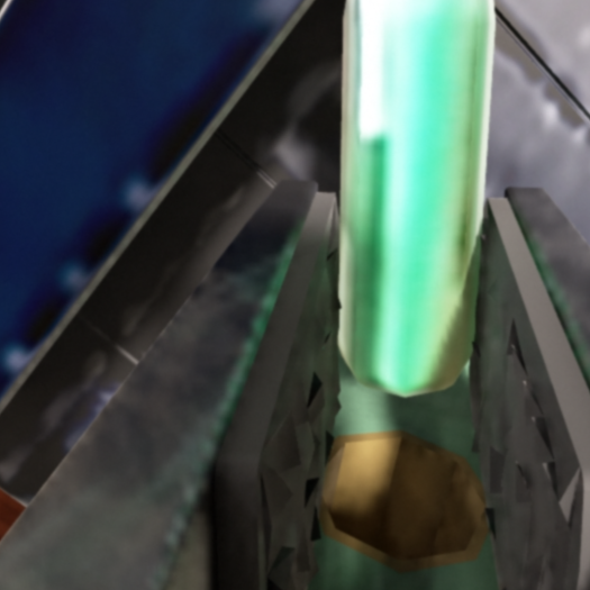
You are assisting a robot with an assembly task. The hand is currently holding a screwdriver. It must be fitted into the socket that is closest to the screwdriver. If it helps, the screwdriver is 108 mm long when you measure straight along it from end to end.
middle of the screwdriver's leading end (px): x=405, y=366
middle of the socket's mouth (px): x=401, y=492
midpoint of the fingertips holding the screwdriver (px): x=406, y=299
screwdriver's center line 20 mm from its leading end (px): x=412, y=186
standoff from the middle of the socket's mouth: 15 mm
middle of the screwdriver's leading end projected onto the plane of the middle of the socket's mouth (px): x=378, y=477
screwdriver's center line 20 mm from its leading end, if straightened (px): x=446, y=191

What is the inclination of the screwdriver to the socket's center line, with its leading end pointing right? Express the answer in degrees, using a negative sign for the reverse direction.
9

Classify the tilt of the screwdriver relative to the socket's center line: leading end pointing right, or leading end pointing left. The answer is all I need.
right

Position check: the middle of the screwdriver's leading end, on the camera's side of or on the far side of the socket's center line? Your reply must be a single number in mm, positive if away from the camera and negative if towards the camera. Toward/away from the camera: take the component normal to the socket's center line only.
1

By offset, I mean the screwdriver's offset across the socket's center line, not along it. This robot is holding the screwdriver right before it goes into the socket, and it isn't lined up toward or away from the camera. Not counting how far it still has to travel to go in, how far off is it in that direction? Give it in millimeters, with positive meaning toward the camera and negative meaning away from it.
-1 mm
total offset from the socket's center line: 3 mm
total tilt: 9°
